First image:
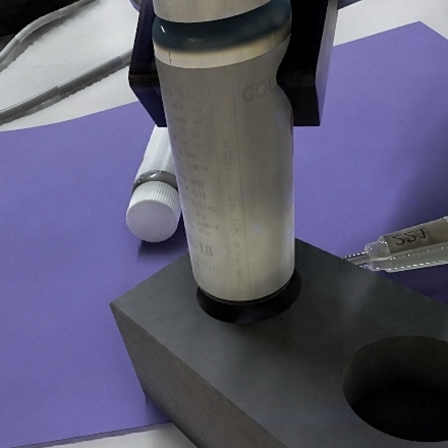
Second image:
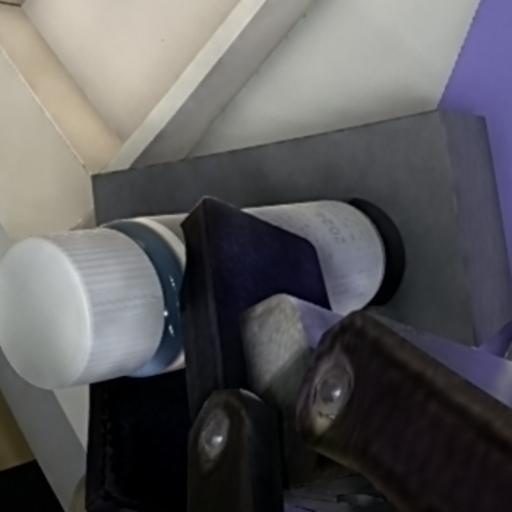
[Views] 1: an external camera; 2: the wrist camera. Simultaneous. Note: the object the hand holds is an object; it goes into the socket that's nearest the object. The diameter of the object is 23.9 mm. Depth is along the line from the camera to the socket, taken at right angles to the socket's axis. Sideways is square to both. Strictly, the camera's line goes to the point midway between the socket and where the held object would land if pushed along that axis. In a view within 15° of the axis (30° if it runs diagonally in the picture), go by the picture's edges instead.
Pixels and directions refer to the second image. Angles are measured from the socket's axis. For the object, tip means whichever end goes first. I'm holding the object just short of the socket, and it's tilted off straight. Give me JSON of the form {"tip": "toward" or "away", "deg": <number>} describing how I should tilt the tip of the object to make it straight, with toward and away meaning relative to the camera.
{"tip": "away", "deg": 6}

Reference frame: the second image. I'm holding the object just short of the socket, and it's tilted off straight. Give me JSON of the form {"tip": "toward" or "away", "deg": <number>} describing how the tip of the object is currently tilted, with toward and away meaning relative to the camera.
{"tip": "toward", "deg": 6}

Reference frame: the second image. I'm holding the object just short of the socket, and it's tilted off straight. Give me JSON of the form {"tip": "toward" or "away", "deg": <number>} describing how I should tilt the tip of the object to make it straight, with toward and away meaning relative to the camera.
{"tip": "away", "deg": 6}
